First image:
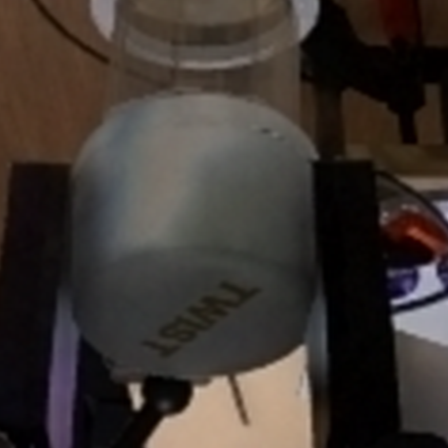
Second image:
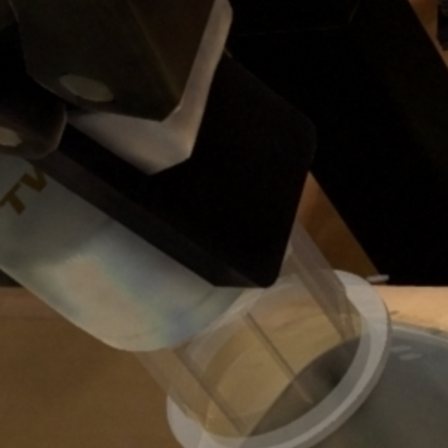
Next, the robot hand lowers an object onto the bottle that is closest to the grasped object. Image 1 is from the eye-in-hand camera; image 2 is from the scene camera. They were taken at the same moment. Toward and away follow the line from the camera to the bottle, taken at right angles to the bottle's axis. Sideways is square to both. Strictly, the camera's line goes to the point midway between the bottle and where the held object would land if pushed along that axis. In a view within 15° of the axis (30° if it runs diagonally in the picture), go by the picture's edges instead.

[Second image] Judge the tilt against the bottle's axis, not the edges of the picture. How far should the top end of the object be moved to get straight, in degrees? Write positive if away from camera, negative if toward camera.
+8°
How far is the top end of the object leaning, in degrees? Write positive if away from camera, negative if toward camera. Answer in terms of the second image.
-8°
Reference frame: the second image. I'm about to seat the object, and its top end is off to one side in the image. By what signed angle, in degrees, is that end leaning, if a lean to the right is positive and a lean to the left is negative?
-13°
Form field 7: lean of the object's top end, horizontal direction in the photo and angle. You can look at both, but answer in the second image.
Left, 13°
